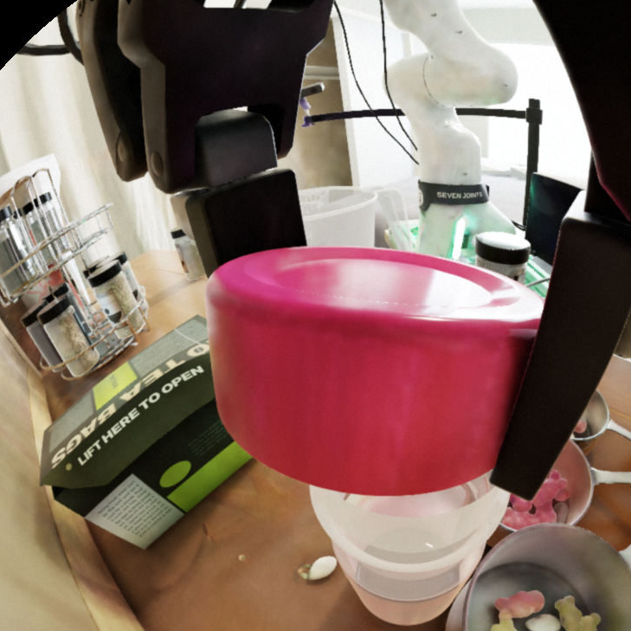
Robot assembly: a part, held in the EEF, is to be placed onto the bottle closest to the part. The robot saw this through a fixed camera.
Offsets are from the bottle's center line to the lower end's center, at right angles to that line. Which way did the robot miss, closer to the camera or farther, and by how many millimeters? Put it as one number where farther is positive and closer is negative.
-2 mm

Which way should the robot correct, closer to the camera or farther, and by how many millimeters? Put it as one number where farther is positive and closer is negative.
+2 mm

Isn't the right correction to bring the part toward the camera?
No

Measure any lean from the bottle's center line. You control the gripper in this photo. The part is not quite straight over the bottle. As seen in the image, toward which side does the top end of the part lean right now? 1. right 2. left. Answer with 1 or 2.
1

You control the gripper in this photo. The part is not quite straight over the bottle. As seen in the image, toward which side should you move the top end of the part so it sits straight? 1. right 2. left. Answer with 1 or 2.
2

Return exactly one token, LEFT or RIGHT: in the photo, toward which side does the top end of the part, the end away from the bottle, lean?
RIGHT

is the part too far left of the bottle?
yes

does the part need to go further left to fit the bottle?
no

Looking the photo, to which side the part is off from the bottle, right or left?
Left

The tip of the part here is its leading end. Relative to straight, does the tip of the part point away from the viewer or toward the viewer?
toward

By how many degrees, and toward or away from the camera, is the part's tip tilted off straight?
13 degrees, toward the camera.
